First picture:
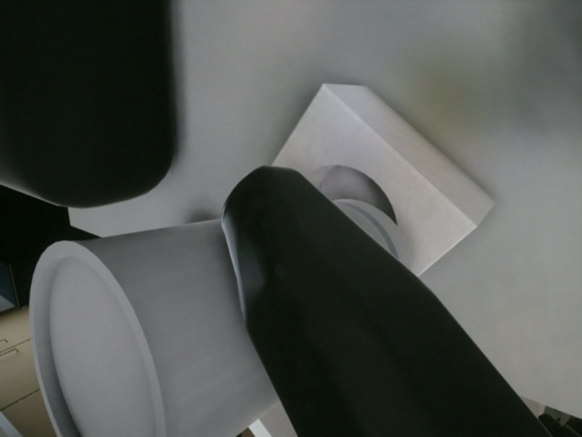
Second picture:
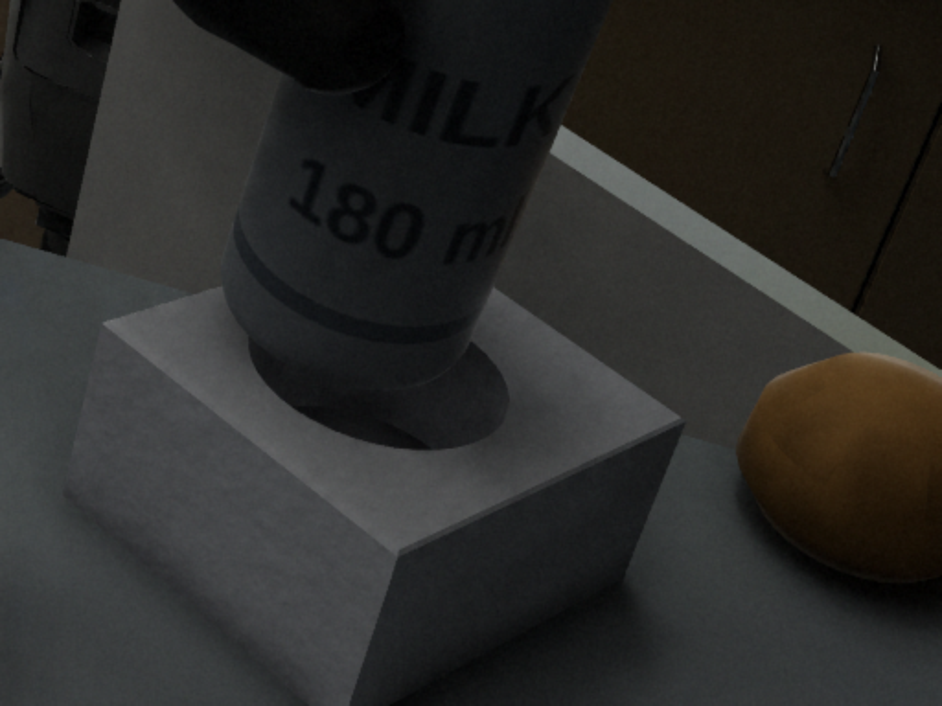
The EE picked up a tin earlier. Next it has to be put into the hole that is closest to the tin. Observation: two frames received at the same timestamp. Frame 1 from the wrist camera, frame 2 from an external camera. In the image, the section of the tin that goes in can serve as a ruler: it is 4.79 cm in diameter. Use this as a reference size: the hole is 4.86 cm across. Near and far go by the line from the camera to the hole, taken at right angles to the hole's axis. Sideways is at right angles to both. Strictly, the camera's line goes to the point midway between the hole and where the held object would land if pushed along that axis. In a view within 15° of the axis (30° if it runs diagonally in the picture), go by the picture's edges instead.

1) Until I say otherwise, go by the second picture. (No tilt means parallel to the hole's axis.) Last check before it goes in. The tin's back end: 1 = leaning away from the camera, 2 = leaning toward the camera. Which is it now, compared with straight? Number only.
2
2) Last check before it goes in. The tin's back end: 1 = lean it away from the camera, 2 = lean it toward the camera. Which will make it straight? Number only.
1
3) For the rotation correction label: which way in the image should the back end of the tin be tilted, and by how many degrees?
Left, 3°
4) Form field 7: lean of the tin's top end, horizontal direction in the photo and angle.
Right, 3°
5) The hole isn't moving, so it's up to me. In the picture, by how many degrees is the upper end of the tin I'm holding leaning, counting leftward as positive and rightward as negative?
-3°
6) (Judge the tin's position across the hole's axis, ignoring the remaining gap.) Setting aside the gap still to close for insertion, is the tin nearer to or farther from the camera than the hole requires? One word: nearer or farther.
farther
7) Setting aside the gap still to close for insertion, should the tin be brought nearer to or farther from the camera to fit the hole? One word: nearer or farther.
nearer
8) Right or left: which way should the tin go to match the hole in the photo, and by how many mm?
Right, 9.7 mm
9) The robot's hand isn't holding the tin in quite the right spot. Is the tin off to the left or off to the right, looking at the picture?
It's off to the left.
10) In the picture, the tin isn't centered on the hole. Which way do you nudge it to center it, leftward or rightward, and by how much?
Rightward, 9.7 mm
